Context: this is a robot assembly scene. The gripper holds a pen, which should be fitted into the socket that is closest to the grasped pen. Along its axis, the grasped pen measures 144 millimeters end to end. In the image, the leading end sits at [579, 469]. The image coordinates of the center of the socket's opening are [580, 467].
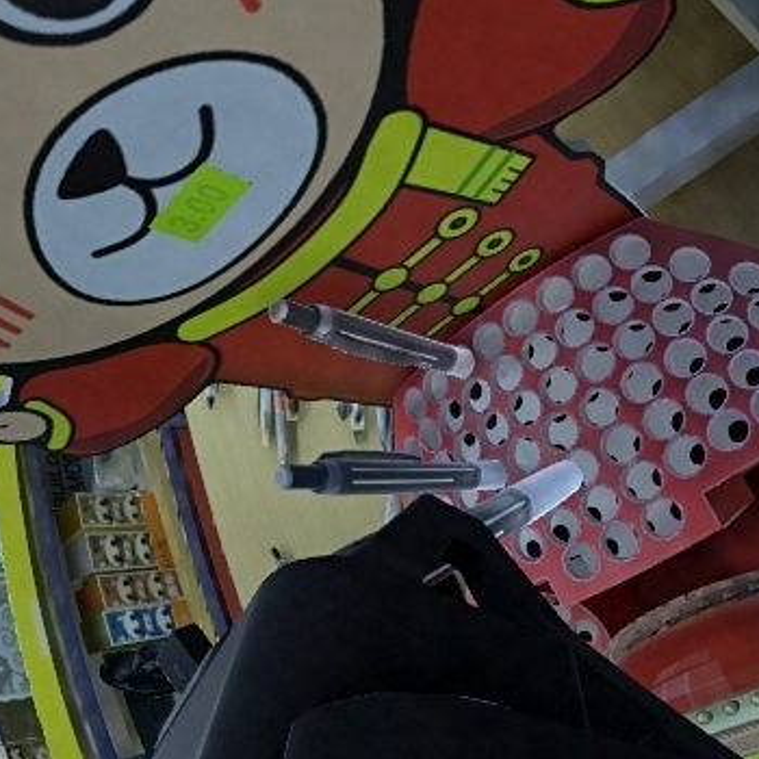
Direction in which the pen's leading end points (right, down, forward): [0.44, 0.06, 0.89]
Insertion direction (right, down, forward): [0.51, 0.17, 0.84]
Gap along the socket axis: 9 mm
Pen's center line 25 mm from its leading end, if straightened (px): [549, 473]
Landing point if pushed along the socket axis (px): [588, 467]
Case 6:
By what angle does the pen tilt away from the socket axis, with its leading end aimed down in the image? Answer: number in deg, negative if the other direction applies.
-7.4
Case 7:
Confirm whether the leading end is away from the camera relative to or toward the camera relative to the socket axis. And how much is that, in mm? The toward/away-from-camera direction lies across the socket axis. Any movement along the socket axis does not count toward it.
3 mm toward
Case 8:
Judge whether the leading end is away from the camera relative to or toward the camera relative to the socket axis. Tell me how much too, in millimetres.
3 mm toward
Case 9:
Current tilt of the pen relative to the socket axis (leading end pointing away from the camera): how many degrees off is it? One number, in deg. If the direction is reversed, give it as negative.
+3.0
